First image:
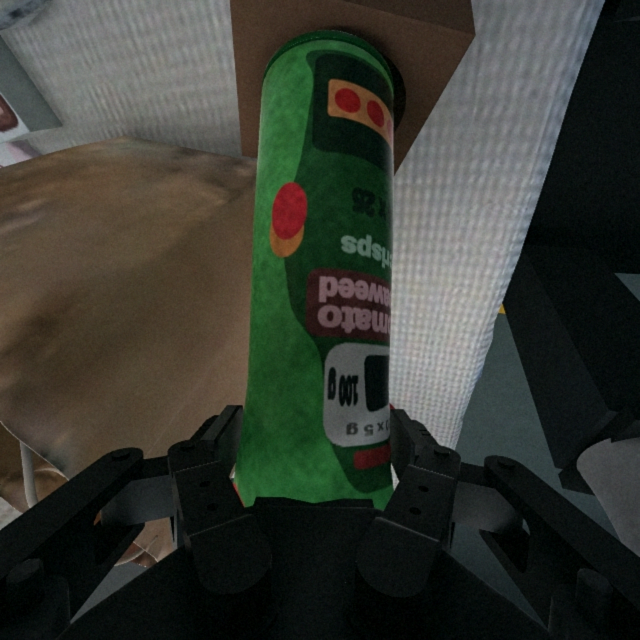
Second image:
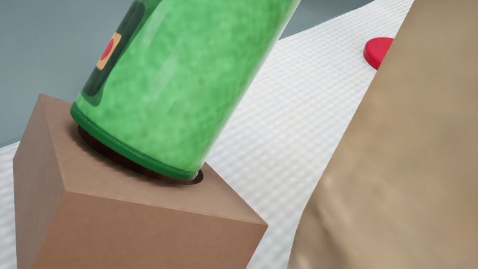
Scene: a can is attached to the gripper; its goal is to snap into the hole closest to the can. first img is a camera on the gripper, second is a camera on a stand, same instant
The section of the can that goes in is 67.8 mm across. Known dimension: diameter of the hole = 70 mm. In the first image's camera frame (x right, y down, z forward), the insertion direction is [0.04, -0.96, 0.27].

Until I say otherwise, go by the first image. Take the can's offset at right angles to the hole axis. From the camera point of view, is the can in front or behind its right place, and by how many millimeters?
In front, 13 mm

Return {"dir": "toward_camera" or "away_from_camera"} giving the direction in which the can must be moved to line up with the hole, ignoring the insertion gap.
{"dir": "away_from_camera"}

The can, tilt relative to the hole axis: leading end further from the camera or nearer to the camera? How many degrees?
Nearer, 7.9°

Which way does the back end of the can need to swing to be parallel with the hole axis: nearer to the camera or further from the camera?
Nearer
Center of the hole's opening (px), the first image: (342, 110)
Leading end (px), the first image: (327, 96)
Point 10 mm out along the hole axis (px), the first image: (342, 124)
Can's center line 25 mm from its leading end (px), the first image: (326, 139)
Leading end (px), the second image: (135, 143)
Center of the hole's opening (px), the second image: (144, 150)
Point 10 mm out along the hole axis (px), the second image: (152, 133)
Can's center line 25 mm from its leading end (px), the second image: (162, 99)
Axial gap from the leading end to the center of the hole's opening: 6 mm
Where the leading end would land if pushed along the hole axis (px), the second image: (130, 153)
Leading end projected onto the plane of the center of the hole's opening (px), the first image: (328, 88)

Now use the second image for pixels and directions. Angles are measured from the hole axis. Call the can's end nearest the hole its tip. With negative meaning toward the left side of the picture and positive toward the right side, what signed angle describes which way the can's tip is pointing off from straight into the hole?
-6.3°

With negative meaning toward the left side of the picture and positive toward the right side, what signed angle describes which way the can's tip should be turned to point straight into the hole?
+6.3°
